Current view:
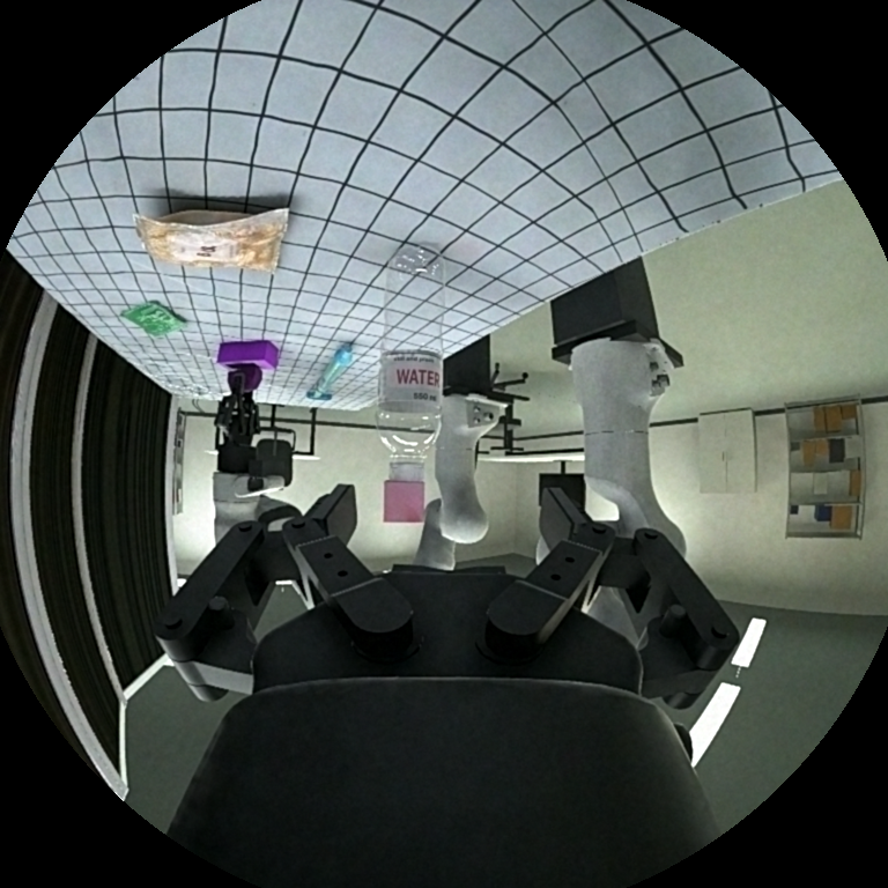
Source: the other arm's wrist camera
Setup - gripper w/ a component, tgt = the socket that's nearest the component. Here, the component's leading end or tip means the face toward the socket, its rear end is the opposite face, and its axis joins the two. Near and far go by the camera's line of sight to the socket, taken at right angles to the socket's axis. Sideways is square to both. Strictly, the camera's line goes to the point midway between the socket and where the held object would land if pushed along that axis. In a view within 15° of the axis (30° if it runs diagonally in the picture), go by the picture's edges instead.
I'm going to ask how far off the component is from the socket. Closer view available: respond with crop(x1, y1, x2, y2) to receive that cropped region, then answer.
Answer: crop(190, 310, 310, 430)
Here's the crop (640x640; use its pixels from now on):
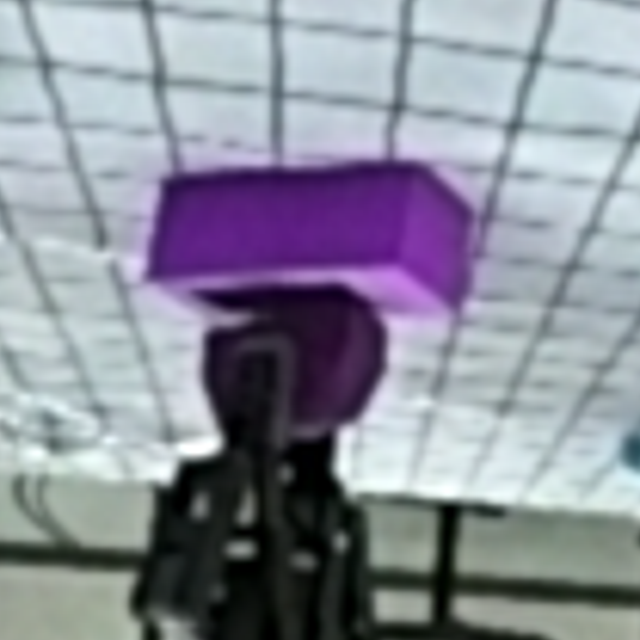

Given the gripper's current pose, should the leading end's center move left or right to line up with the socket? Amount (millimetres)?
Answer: Unclear from this view: somewhere between 11 mm left and 1 mm left. A closer look or another angle would help.

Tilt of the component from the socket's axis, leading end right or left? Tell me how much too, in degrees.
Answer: 6° left

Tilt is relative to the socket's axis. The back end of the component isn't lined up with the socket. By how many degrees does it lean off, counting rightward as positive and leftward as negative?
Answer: +6°
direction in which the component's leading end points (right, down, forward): [-0.11, -0.99, 0.07]
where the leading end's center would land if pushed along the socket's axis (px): (298, 304)
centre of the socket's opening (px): (282, 298)
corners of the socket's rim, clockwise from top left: (183, 289), (341, 279), (382, 308), (229, 316)

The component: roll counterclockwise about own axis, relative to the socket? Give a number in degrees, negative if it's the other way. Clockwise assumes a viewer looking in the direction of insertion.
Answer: 1
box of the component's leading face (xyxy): [199, 298, 391, 352]
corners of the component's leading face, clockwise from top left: (199, 329), (351, 298), (391, 324), (243, 352)
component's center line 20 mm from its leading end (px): (293, 382)
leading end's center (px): (295, 326)
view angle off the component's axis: 72°
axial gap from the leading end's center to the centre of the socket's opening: 8 mm

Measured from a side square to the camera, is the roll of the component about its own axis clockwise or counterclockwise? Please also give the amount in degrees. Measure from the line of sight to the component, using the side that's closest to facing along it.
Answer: 30° counterclockwise
